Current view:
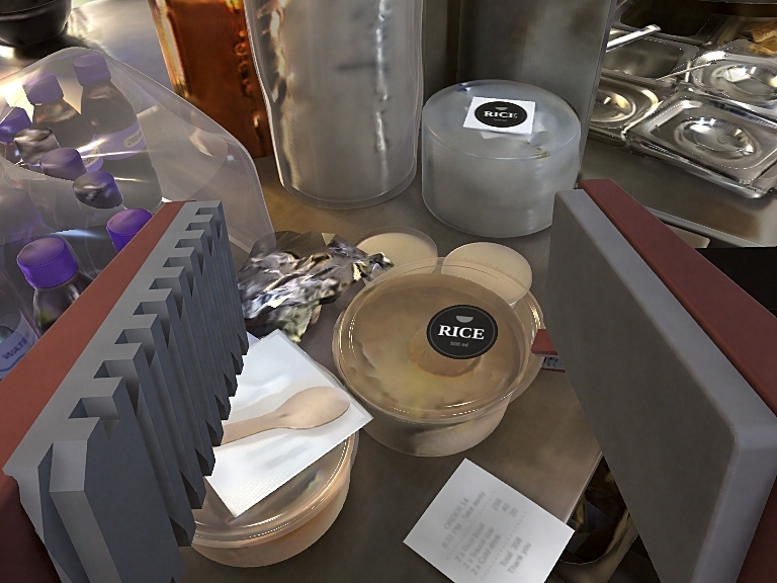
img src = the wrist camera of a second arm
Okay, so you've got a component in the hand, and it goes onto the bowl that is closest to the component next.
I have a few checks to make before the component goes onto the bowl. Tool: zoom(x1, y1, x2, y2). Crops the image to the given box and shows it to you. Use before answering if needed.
zoom(230, 163, 650, 583)
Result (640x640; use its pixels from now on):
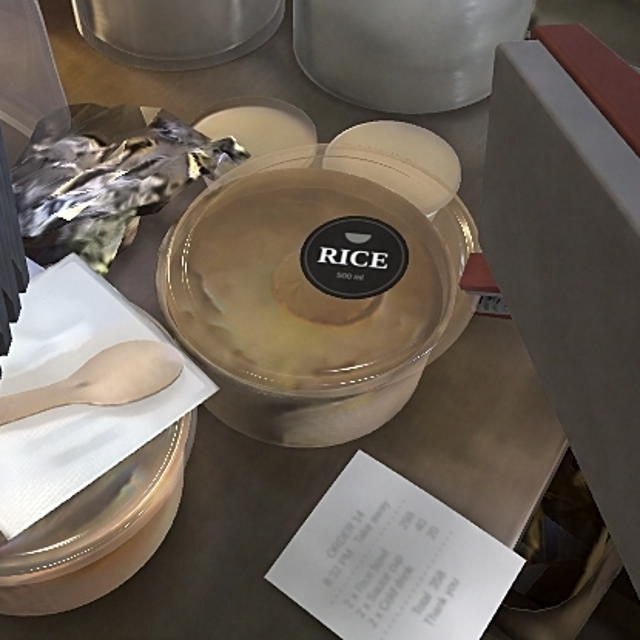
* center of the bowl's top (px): (303, 267)
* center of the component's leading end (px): (321, 259)
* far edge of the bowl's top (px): (308, 165)
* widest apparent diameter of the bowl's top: 301 px
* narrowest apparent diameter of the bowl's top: 228 px
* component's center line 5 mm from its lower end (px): (320, 252)
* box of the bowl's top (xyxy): [154, 166, 454, 395]
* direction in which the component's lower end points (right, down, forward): [0.12, 0.69, 0.72]
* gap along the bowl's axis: 1.0 cm
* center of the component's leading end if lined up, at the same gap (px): (304, 253)
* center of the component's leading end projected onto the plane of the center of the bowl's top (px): (320, 273)
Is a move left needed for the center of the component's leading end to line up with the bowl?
yes
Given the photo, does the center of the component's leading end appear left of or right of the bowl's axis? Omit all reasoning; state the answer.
right
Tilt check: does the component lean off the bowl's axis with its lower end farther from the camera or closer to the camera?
farther
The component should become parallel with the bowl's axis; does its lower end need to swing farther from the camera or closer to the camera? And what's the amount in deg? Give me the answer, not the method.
closer, 2°
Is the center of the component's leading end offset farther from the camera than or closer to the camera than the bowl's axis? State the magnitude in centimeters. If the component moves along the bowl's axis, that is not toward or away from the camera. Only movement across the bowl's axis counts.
closer, 0.3 cm
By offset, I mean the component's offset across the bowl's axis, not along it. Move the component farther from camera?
Yes
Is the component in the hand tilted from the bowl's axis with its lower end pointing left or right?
right
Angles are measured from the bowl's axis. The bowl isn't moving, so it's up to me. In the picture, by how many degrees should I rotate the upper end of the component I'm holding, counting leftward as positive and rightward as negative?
-6°
